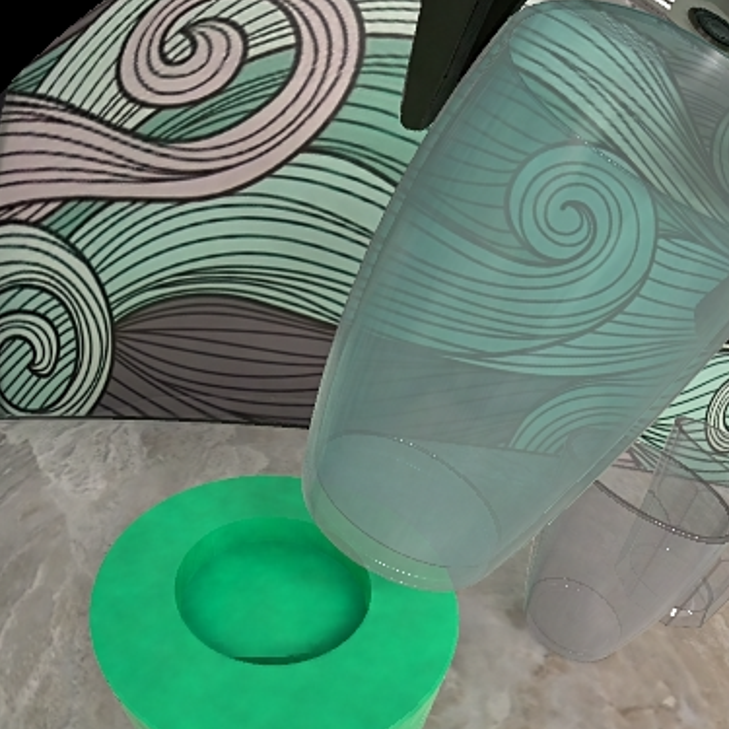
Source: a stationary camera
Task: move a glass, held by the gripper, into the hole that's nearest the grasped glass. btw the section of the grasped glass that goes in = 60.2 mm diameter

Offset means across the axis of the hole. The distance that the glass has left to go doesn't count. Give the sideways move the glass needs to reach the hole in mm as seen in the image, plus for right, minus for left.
-34.3 mm
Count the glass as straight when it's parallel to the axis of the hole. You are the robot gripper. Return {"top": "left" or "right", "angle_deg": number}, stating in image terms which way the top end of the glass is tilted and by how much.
{"top": "right", "angle_deg": 14}
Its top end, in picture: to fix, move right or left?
left
